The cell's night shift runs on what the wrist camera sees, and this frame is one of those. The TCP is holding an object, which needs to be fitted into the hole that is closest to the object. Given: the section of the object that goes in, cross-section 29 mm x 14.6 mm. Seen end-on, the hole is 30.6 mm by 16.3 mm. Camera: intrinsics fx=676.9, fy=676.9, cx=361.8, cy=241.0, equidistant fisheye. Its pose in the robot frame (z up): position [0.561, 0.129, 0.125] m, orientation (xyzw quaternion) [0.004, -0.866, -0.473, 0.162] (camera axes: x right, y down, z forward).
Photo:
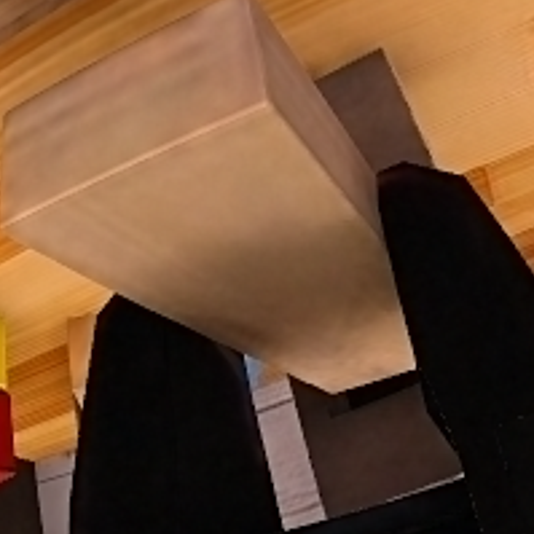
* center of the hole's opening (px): (385, 355)
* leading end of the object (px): (390, 341)
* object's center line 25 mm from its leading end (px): (351, 311)
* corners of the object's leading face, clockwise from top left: (317, 329), (449, 286), (469, 352), (332, 395)
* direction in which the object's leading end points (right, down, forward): [0.30, 0.34, 0.89]
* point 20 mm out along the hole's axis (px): (347, 328)
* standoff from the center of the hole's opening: 1.7 mm
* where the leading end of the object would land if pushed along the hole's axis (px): (393, 343)
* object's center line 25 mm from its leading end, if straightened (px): (341, 302)
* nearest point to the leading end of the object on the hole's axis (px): (382, 353)
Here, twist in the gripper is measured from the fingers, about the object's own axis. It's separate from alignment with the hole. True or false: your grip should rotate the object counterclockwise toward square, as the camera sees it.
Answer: True
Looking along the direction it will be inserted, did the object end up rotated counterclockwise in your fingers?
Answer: No
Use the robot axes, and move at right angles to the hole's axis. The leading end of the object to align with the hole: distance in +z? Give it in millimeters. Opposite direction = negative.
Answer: 1.8
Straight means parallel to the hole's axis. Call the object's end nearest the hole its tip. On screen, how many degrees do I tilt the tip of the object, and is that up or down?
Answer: 4°, down
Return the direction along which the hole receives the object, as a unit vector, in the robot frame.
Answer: [-0.53, 0.85, 0.00]
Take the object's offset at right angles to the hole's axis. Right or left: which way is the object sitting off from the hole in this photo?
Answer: right
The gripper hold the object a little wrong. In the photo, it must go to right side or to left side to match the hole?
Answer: Left side
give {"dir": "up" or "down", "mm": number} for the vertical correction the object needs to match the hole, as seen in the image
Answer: {"dir": "down", "mm": 2.4}
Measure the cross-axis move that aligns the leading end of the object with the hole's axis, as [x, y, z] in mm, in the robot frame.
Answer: [2.0, 1.3, 1.8]
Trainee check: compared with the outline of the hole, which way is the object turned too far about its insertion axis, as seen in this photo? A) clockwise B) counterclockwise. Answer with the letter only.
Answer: A
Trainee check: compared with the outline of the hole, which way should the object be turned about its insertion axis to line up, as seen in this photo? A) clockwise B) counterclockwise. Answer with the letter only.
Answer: B
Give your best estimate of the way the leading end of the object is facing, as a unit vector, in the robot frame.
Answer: [-0.49, 0.87, -0.09]
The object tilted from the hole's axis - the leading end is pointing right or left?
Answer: left
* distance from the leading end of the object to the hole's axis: 3.0 mm
